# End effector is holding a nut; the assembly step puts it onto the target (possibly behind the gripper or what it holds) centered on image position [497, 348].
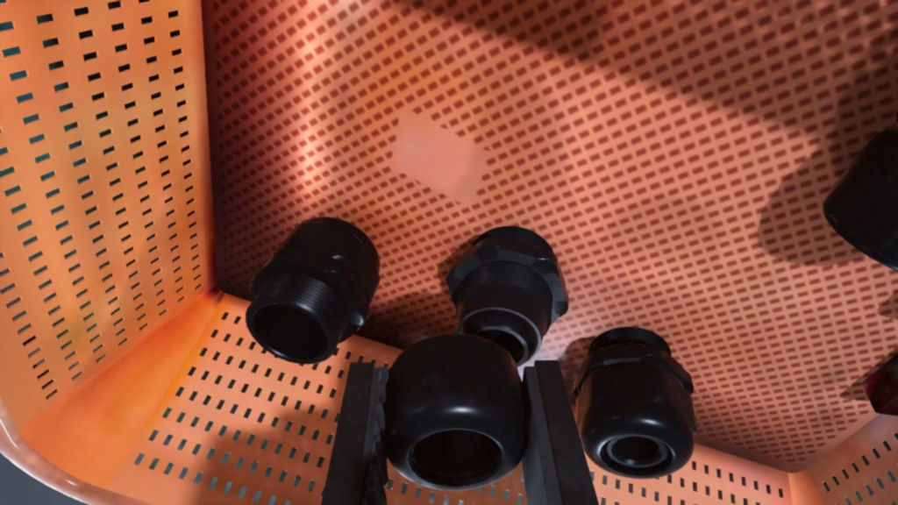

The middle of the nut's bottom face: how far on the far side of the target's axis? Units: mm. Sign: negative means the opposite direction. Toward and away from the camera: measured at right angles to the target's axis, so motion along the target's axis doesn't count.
-1
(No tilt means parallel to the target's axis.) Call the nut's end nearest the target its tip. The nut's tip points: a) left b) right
a
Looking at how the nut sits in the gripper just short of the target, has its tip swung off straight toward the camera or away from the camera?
Its tip has swung 4° away from the camera.
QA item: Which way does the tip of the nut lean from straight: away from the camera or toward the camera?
The tip leans 4° away from the camera.
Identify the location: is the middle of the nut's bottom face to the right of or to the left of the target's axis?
left
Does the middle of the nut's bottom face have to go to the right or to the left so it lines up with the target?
right
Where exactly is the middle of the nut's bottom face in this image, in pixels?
x=453, y=379
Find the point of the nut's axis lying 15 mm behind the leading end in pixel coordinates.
x=455, y=421
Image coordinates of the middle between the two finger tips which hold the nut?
x=454, y=397
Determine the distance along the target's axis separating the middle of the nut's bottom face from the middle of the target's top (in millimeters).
16
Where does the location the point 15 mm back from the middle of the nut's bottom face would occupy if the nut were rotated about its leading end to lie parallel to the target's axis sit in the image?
x=443, y=422
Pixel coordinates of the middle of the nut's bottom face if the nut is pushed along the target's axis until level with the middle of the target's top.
x=463, y=340
